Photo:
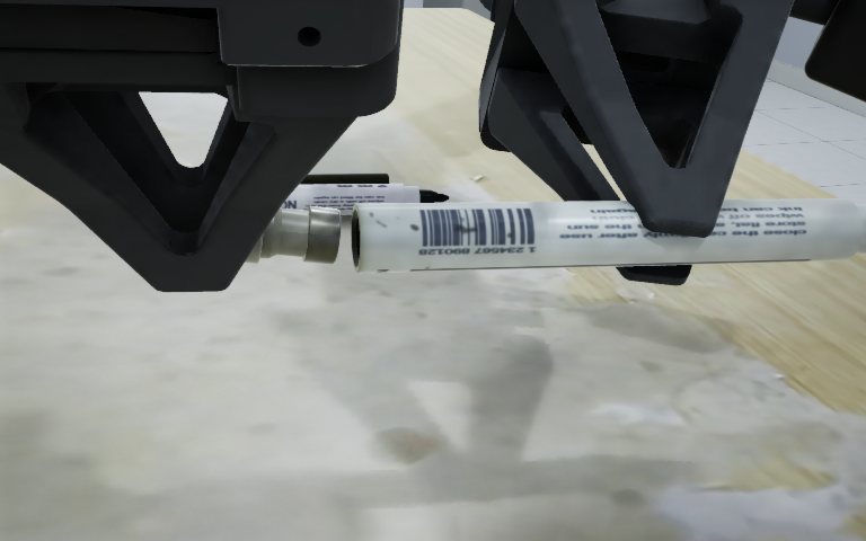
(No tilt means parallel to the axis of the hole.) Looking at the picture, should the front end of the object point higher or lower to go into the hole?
higher
